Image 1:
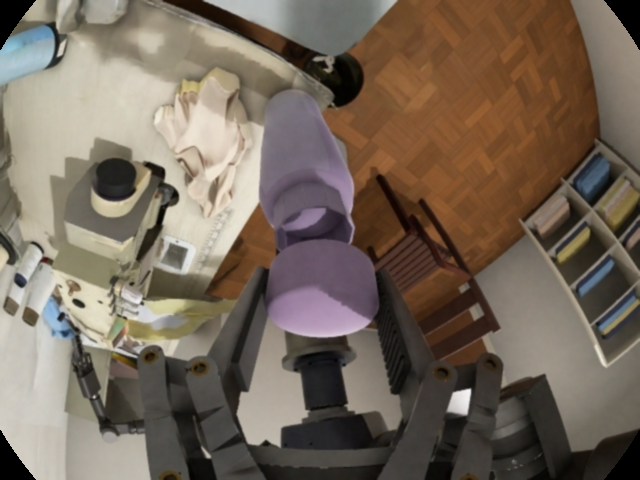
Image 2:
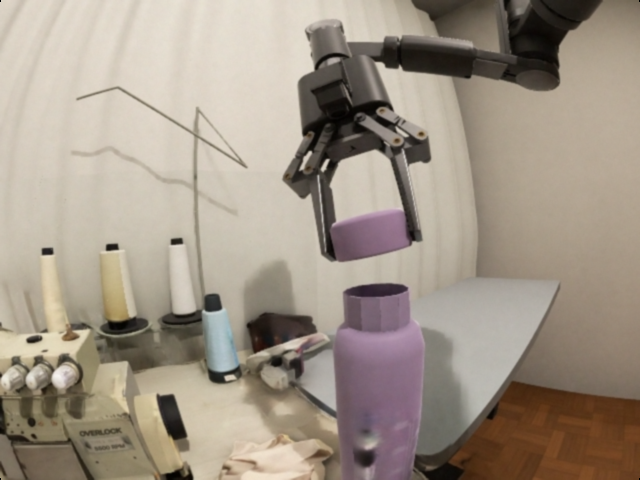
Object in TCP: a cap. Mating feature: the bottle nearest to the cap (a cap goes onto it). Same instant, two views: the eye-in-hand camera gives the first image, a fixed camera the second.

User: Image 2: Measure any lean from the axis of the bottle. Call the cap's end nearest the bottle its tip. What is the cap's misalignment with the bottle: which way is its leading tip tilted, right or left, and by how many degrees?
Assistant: Right, 9 degrees
